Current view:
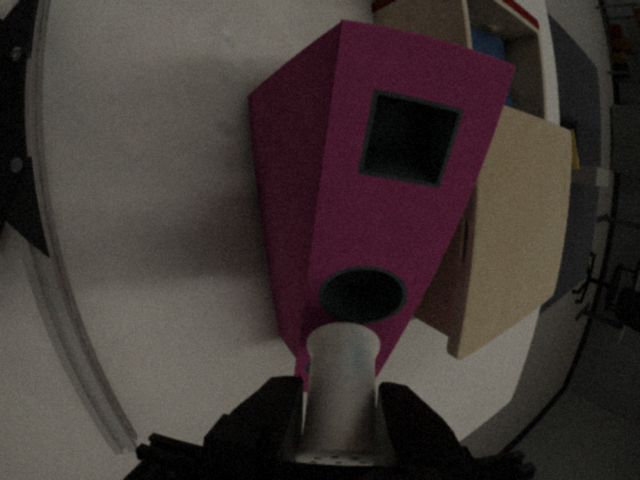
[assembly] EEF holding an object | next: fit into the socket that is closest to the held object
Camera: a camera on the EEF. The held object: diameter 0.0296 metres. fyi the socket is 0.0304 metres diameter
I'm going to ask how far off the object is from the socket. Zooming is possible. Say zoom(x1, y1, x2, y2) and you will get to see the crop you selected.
zoom(200, 150, 500, 450)
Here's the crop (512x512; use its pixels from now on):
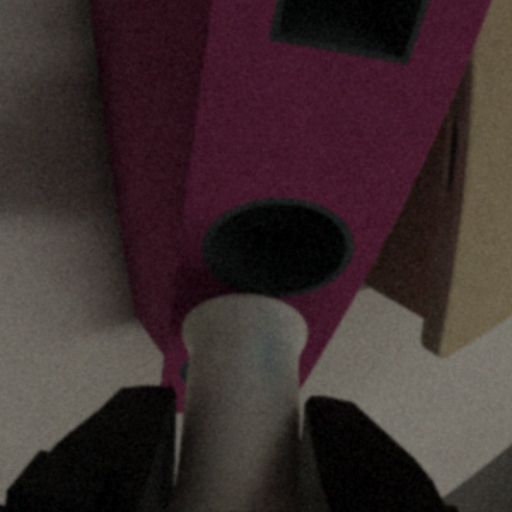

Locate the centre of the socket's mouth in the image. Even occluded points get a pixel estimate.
(278,252)

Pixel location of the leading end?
(244,331)

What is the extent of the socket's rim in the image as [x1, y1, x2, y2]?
[210, 204, 346, 292]

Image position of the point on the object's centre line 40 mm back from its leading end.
(238,490)

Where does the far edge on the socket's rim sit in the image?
(276,292)

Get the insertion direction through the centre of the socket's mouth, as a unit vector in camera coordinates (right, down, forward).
[0.08, -0.63, 0.77]

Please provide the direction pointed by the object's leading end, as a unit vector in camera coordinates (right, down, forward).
[0.08, -0.58, 0.81]

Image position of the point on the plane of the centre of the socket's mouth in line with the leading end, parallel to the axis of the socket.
(246,299)

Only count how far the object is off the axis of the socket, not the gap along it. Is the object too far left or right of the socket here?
left

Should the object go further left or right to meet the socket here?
right

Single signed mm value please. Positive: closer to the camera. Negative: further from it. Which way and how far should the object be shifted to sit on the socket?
18

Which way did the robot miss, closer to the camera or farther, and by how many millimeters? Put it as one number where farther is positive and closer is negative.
+18 mm

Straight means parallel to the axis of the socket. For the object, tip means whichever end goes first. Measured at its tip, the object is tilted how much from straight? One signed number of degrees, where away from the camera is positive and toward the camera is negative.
+3°

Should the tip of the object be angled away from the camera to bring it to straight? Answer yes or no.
no

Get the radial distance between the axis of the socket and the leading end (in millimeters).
20 mm
